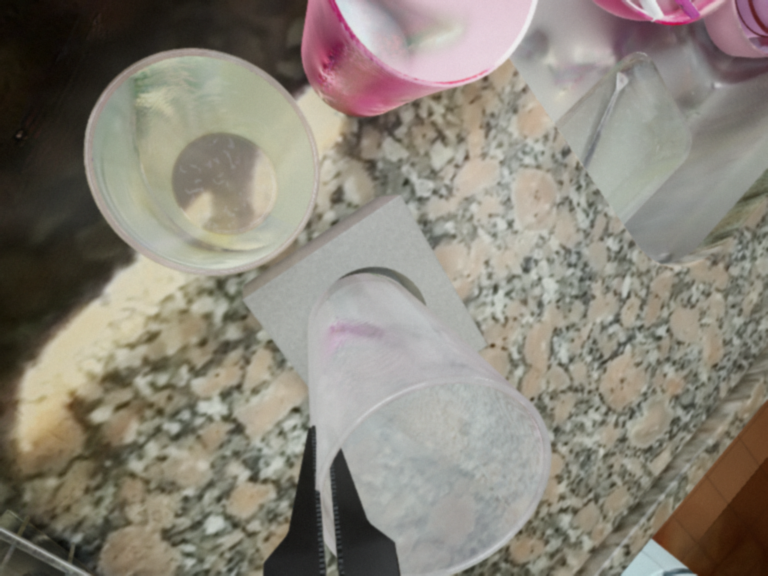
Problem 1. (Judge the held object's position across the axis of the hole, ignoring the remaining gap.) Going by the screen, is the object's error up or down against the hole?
The error is up on the screen.
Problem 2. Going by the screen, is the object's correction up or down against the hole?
The correction is down on the screen.
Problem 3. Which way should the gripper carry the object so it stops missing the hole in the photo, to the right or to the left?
It should carry it to the right.
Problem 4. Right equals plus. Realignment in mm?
7 mm
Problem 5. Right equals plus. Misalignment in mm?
-7 mm
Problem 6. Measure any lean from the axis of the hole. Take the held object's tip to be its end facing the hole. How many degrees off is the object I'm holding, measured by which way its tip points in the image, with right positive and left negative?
3.1°
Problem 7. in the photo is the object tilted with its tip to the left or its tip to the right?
right
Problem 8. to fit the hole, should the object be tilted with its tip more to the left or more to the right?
left
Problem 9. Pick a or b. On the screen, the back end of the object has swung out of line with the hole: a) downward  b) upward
a
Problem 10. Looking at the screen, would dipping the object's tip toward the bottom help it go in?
Yes
